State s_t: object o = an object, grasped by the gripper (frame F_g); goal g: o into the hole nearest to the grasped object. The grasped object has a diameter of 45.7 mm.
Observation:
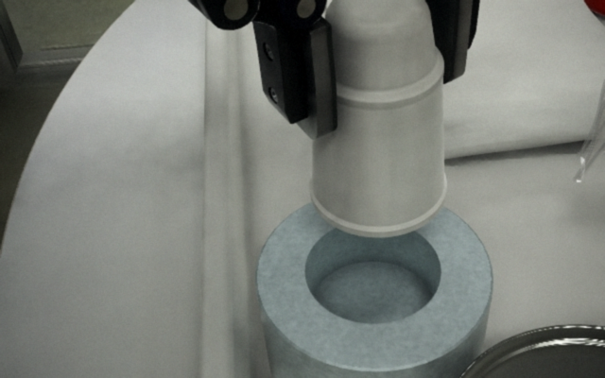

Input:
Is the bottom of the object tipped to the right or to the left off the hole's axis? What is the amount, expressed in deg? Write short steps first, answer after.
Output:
Bottom at [377, 188]
50 mm back along its center line: [377, 63]
If it were straight, that would be at [377, 62]
The difference has a component of 0.1 px to the left
At about 3.47 px/mm, that's 0.1 / 3.47 = 0.0 mm
Its upper end leans asin(0.0 / 50) = 0° that way
=> 0°
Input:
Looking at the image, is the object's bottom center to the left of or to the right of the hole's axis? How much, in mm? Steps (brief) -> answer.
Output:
Bottom at [377, 188], hole at [372, 268]
Gap along the axis ≈ 24.7 mm
Pushed straight in, it lands at [377, 238]
Its miss has a component of 5.2 px to the right
Scale that way ≈ 2.85 px/mm
Offset = 5.2 / 2.85 = 1.8 mm
=> Right, 1.8 mm
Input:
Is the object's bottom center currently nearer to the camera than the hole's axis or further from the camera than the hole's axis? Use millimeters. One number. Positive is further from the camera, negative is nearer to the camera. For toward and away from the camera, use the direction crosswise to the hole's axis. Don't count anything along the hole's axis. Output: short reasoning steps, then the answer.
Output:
Bottom at [377, 188], hole at [372, 268]
Gap along the axis ≈ 24.7 mm
Pushed straight in, it lands at [377, 238]
Its miss has a component of 29.9 px further from the camera
Scale that way ≈ 2.12 px/mm
Offset = 29.9 / 2.12 = 14.1 mm
=> 14.1
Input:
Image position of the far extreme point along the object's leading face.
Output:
[377, 144]
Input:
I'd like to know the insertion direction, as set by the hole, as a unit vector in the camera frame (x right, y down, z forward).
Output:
[0.07, 0.73, 0.68]
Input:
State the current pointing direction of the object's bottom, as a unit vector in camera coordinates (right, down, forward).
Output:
[0.07, 0.72, 0.69]
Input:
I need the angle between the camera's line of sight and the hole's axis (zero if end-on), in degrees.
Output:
40°
